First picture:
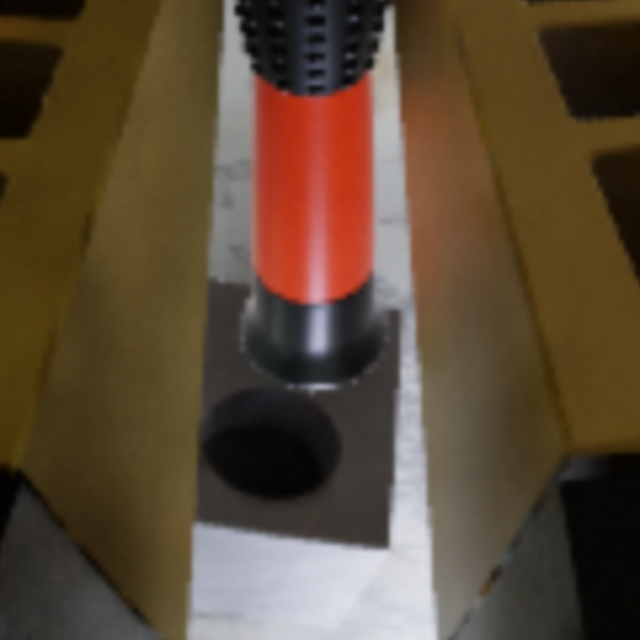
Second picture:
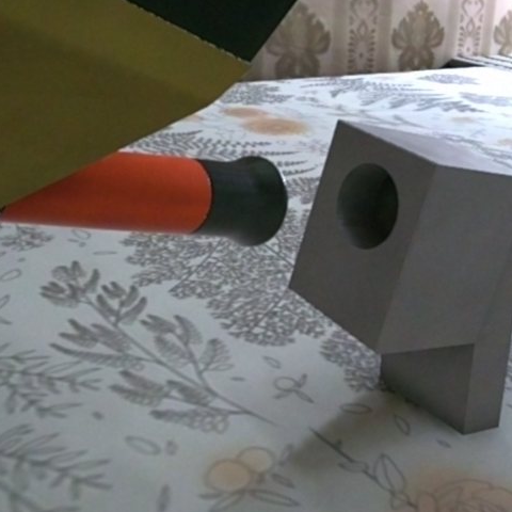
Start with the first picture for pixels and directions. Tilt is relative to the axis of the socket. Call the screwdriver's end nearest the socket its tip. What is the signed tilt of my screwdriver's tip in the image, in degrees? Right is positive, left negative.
10°

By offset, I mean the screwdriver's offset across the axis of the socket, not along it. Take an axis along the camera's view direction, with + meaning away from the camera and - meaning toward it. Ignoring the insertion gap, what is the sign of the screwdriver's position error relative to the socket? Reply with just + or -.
+

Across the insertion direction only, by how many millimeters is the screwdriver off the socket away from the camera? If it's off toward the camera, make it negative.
+1 mm

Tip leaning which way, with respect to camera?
Away from the camera.

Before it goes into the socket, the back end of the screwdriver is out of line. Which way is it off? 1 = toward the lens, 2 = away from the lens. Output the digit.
1
